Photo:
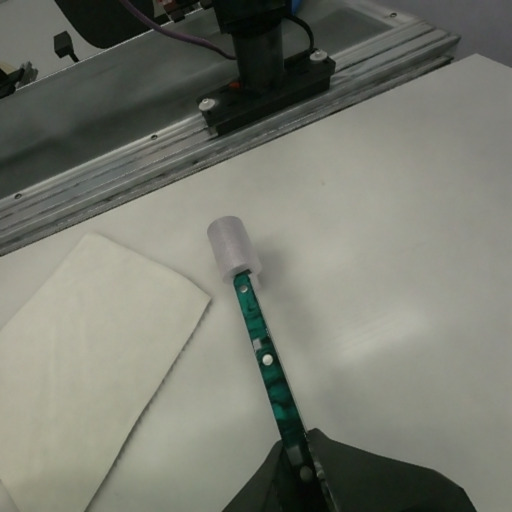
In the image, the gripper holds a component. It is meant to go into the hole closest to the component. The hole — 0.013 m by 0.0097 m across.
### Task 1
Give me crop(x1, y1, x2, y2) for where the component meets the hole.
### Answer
crop(200, 260, 300, 360)
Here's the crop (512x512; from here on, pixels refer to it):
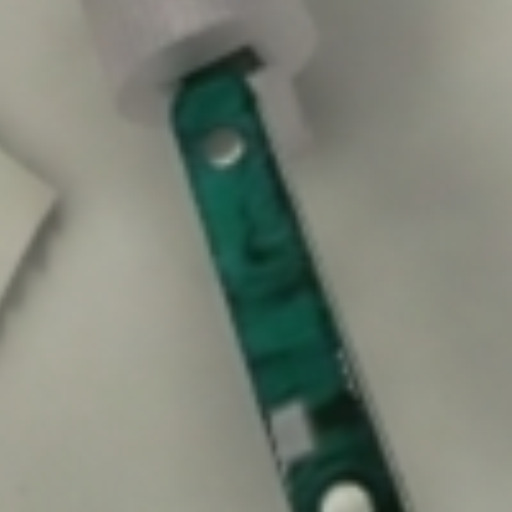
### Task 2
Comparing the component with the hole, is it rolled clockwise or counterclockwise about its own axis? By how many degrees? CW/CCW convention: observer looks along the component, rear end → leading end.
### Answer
Unclear from this view: somewhere between 5.0° clockwise and 23.0° counterclockwise. I'd look again from closer, or from another side.
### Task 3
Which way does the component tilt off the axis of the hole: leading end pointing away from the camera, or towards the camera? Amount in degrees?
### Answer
away, 6.2°
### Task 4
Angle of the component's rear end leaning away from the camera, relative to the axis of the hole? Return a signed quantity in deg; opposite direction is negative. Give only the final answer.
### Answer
-6.2
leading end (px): [209, 85]
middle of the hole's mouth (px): [218, 74]
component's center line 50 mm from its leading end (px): [332, 441]
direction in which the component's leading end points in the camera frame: [-0.32, -0.76, 0.56]
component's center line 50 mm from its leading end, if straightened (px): [343, 444]
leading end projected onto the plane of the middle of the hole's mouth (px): [206, 78]
